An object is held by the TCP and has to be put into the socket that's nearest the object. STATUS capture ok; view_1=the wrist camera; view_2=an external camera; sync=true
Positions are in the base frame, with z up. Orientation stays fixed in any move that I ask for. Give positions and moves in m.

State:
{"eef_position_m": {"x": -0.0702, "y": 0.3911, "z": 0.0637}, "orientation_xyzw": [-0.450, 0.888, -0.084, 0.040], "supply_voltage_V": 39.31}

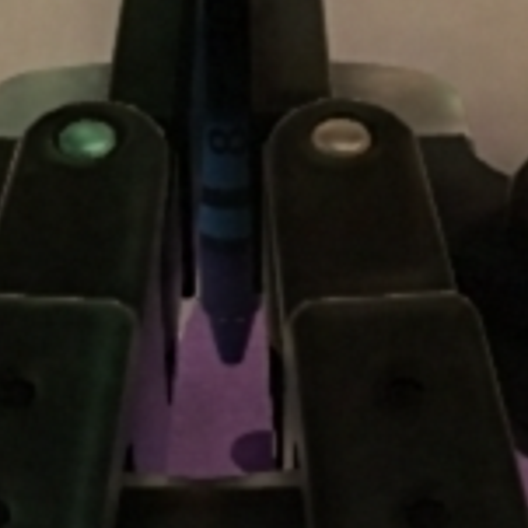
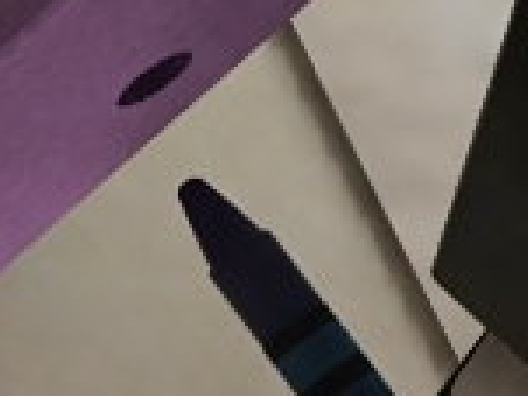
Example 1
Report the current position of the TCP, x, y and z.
{"x": -0.0702, "y": 0.3911, "z": 0.0637}
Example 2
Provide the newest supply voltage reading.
39.31 V
